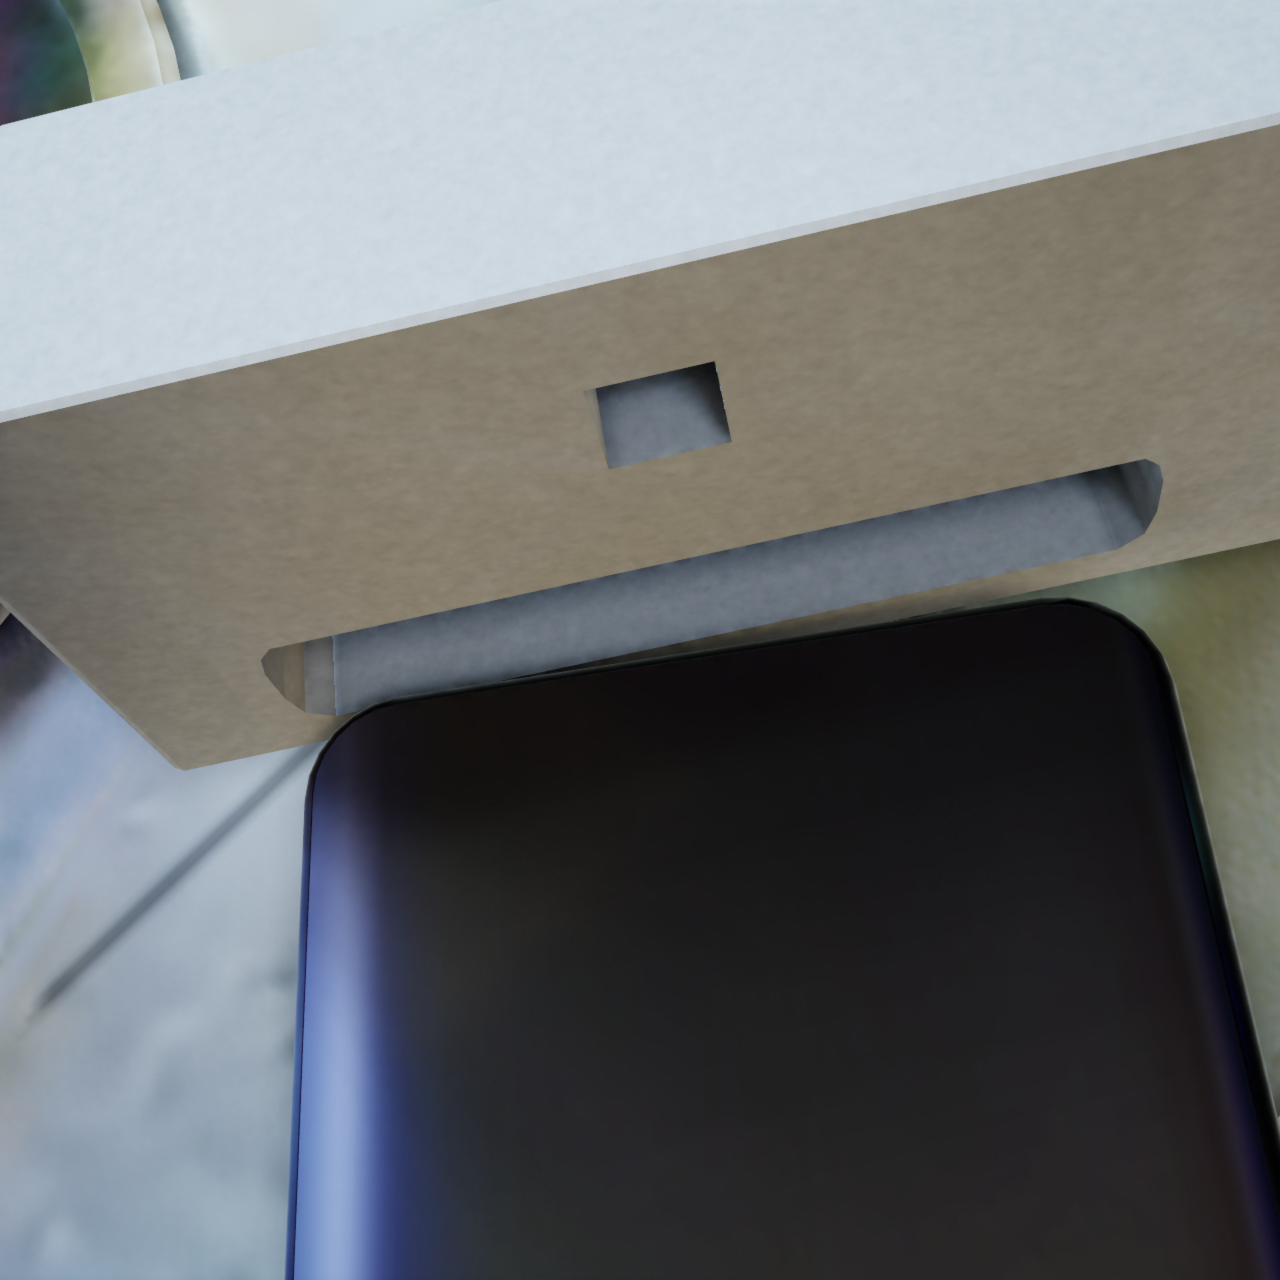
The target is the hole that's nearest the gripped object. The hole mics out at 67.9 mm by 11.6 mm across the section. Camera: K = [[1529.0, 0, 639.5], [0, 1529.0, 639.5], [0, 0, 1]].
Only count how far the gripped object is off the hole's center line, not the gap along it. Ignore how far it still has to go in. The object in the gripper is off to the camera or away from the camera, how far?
Away from the camera, 4 mm.
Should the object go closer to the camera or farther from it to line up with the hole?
Closer
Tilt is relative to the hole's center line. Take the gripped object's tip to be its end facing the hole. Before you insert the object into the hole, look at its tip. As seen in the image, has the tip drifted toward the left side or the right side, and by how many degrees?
The right side, 5 degrees
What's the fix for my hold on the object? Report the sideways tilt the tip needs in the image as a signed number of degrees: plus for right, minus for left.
-5°
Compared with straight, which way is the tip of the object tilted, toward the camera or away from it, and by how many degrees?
Toward the camera, 4°
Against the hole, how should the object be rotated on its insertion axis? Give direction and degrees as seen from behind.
Clockwise 3°
